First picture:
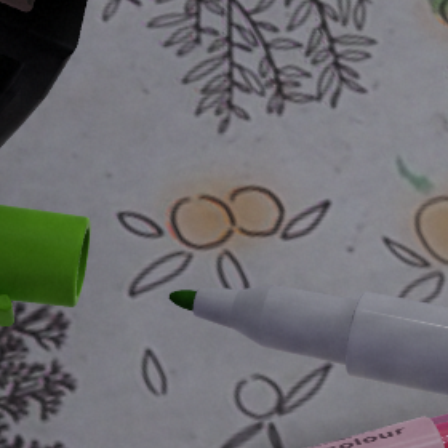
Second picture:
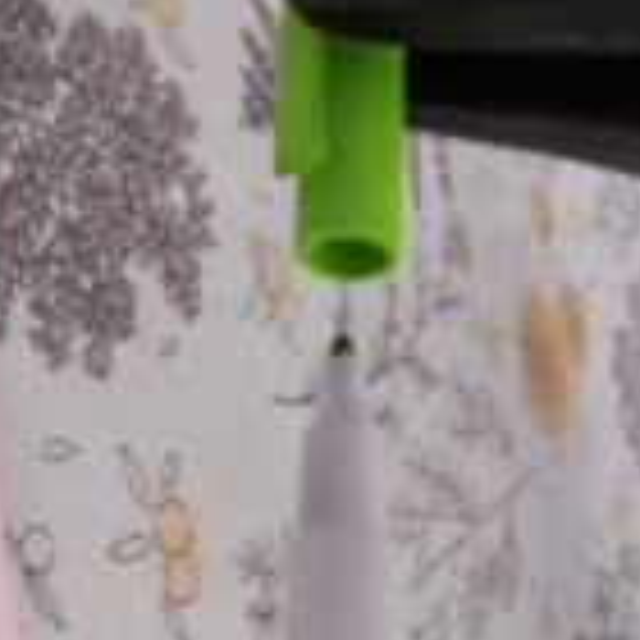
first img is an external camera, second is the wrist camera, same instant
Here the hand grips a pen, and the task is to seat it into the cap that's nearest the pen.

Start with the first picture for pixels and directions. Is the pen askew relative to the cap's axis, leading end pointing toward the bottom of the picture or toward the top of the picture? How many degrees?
4 deg up
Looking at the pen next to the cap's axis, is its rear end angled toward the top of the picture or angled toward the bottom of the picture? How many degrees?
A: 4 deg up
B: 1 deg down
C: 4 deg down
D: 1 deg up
C
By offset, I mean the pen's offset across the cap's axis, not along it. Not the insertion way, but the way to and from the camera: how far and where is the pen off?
5.3 mm too close to the camera
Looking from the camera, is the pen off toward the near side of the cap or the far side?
Near side
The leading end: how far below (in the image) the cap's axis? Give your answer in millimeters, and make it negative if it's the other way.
+2.6
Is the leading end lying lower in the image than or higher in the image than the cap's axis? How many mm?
2.6 mm lower
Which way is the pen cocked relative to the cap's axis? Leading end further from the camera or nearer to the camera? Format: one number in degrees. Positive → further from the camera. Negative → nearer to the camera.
+12
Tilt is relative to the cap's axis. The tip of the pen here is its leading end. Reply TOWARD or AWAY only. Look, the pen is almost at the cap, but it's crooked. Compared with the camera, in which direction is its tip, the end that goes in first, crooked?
AWAY
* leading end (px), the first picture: [169, 295]
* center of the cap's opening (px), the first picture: [81, 262]
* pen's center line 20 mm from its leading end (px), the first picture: [328, 327]
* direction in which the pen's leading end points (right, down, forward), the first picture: [-0.96, -0.18, 0.22]
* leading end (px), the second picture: [342, 333]
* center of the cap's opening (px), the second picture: [347, 257]
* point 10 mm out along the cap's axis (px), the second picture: [344, 345]
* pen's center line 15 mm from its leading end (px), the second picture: [343, 468]
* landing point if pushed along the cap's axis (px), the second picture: [346, 229]
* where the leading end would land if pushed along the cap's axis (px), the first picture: [75, 283]
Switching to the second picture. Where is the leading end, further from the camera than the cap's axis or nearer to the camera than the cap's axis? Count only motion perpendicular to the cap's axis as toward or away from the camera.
nearer
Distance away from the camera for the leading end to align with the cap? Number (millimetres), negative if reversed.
+5.9
